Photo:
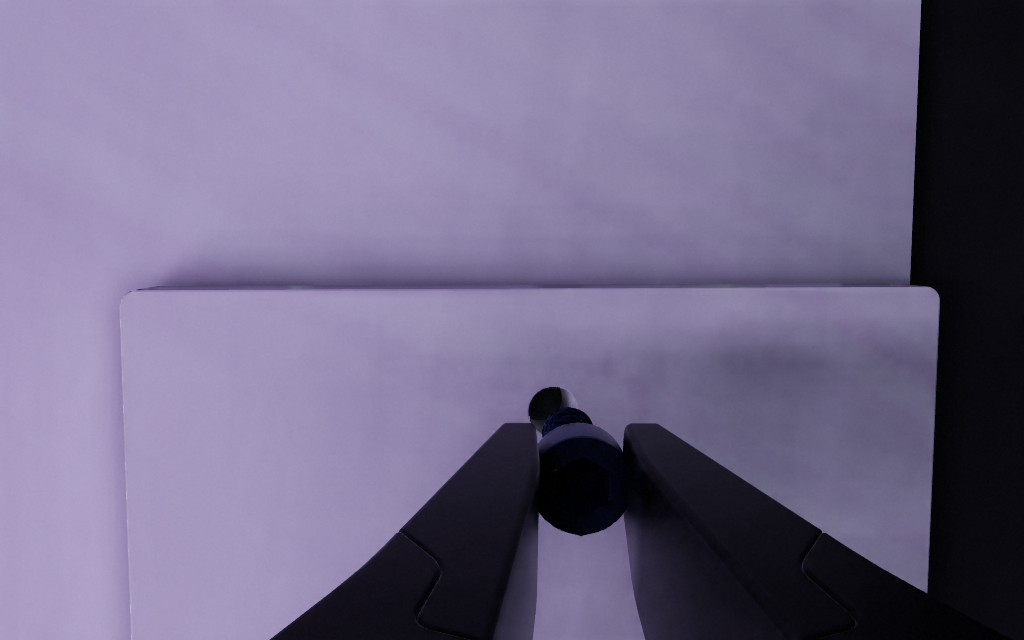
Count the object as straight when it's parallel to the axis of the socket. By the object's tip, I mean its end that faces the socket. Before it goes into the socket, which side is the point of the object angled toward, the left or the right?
It's angled toward the right.

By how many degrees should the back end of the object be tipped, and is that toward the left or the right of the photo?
8°, toward the right.

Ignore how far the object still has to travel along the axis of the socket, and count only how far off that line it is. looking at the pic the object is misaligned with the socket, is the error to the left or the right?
to the left

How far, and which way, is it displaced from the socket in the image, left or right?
3 mm left

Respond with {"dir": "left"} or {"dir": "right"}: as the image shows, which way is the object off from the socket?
{"dir": "left"}

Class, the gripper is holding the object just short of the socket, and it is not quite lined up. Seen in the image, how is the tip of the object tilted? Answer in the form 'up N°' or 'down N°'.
up 2°

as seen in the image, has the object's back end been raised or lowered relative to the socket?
it's been lowered.

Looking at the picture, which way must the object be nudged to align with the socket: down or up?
Down

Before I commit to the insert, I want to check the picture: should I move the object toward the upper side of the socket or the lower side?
Move it toward the lower side in the picture.

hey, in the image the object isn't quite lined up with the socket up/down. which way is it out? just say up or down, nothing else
up
